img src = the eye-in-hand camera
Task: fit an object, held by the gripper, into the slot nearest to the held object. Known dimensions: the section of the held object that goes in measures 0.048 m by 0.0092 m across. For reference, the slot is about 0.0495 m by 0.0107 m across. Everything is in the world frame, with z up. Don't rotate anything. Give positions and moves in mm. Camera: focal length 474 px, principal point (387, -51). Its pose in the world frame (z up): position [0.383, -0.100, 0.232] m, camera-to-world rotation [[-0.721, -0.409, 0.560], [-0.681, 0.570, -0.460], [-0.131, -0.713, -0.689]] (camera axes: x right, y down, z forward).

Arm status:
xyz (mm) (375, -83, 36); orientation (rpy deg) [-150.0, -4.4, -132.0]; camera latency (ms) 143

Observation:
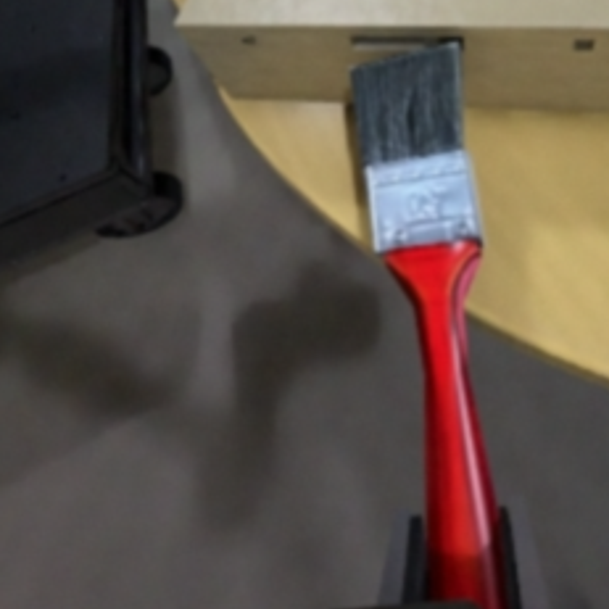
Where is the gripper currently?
(375, -83, 36)
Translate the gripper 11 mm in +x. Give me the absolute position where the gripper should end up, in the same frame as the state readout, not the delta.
(386, -83, 36)
